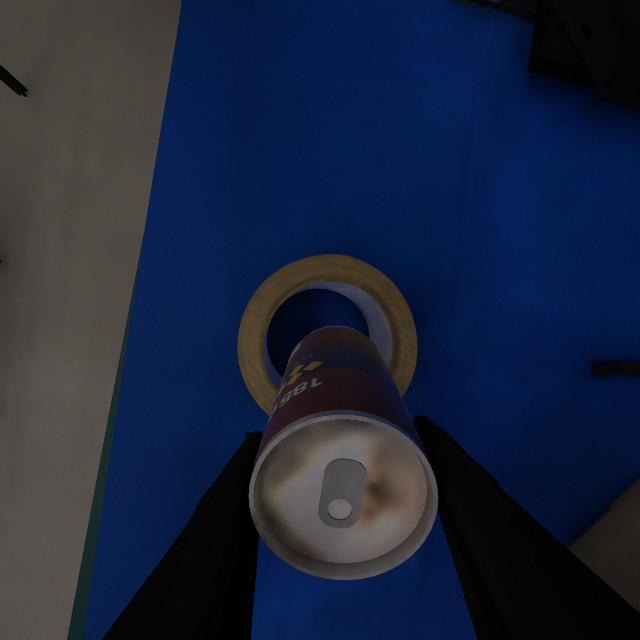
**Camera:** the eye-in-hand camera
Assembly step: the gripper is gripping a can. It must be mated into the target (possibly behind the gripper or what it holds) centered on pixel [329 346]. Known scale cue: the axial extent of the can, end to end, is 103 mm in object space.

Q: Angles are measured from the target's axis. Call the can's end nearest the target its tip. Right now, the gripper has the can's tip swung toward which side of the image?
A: Right
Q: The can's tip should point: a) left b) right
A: a
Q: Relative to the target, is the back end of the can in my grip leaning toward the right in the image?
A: No
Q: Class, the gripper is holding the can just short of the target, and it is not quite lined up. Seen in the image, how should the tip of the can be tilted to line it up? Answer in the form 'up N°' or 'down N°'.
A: down 11.4°
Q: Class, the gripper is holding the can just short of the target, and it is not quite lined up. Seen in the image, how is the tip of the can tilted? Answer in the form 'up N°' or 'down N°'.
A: up 11.4°
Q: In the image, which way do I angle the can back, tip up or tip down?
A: Tip down
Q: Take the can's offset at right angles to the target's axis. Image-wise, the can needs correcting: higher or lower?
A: Higher
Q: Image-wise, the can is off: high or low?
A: Low
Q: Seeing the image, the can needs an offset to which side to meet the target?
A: The left
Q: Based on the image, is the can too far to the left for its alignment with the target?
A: No
